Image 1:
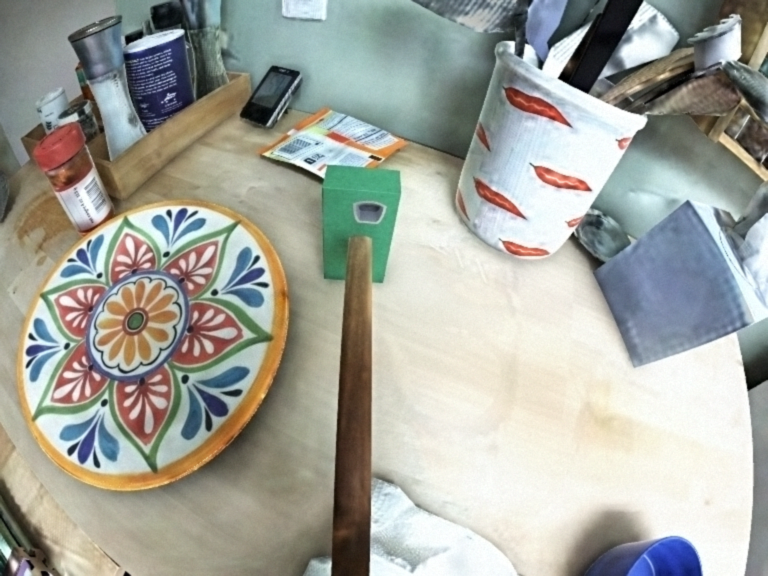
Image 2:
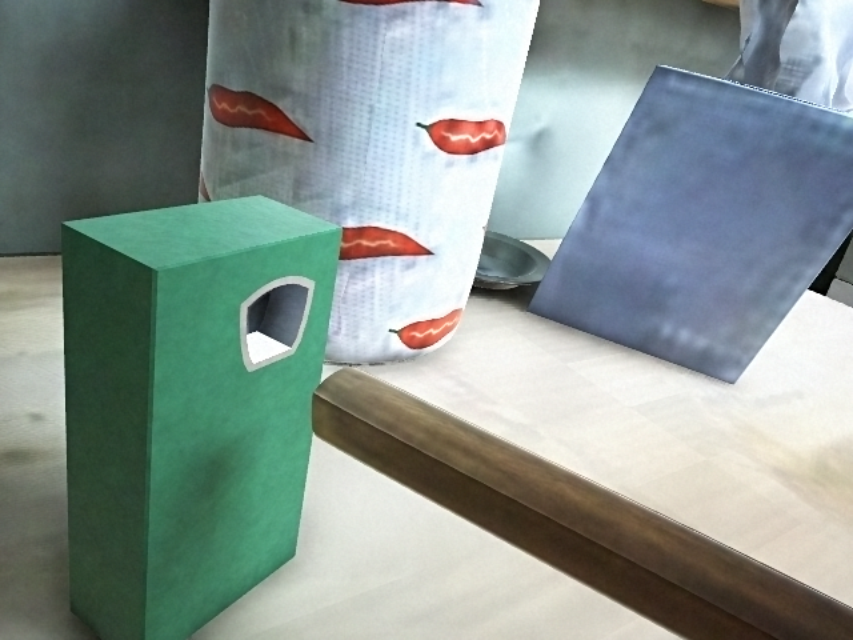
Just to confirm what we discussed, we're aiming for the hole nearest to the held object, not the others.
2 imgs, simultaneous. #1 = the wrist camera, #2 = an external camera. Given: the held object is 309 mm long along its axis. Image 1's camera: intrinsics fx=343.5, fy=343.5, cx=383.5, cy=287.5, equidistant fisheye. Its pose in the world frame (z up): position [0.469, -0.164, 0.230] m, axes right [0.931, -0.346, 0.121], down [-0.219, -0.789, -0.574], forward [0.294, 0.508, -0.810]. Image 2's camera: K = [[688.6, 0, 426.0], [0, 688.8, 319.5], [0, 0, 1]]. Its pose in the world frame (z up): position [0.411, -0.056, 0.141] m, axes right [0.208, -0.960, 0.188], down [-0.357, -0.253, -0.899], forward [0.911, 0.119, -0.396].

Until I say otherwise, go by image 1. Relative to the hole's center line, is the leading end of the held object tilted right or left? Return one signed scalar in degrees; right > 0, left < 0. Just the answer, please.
-1
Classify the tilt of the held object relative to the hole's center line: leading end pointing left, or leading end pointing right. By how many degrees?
1° left
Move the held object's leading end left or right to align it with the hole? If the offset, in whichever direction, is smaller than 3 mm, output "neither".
Right
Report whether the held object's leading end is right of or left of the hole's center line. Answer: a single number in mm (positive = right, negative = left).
-4.7
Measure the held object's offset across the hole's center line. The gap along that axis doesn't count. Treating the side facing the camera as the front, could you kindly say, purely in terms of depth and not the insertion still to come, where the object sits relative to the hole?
Behind it
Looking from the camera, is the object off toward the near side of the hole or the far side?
Far side
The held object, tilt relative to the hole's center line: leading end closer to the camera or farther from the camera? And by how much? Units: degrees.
0°
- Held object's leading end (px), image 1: (360, 241)
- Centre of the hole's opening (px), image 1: (369, 212)
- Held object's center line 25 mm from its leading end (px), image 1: (358, 272)
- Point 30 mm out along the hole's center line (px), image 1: (367, 245)
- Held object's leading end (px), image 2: (331, 398)
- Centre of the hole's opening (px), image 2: (276, 321)
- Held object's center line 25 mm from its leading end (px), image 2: (437, 454)
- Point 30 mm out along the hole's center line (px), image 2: (391, 378)
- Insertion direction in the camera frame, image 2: [-0.83, -0.36, 0.43]
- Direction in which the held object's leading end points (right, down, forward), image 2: [-0.83, -0.36, 0.42]
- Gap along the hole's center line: 20.0 mm
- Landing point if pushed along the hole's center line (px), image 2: (258, 358)
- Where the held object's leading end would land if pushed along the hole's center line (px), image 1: (361, 220)
